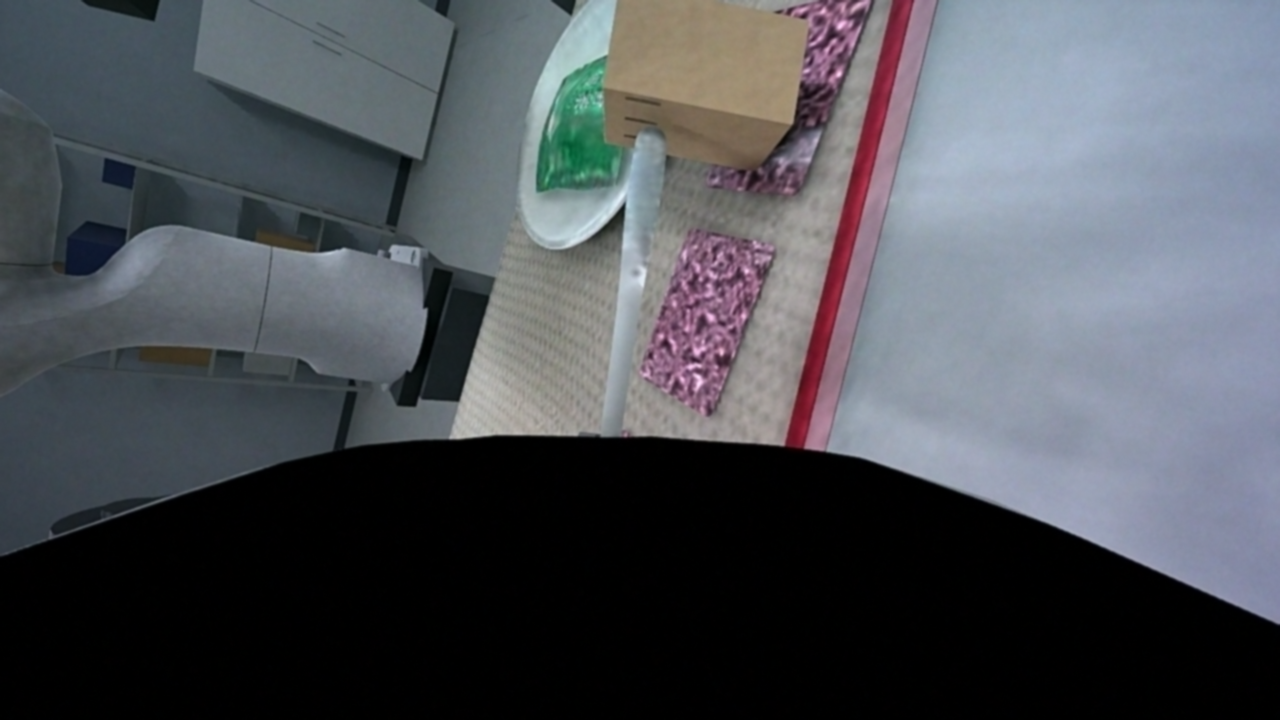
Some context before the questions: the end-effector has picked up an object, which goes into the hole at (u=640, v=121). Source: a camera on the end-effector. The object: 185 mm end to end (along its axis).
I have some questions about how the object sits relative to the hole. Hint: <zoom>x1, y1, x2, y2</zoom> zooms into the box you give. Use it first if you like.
<zoom>550, 50, 730, 230</zoom>
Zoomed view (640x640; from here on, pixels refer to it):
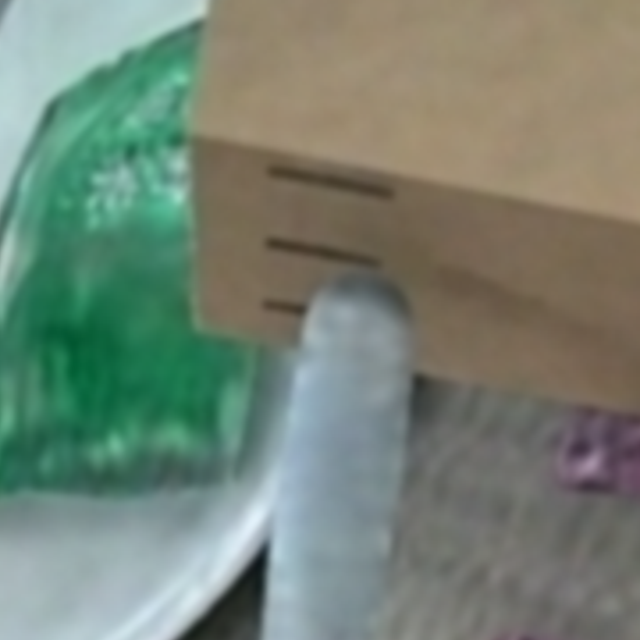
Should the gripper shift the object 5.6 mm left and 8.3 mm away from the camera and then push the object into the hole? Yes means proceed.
No. Swing the object's back end 19.0 deg away from the camera, pivoting on its leading end. Then make that move, and guide it straight in.
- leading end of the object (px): (368,274)
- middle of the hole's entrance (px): (323,252)
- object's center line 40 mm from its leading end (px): (327,567)
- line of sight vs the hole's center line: 62.8 deg
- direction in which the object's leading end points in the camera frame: [0.12, -0.94, 0.33]
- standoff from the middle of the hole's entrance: 5.7 mm
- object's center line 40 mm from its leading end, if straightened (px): (311,621)
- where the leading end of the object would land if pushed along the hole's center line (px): (376,224)
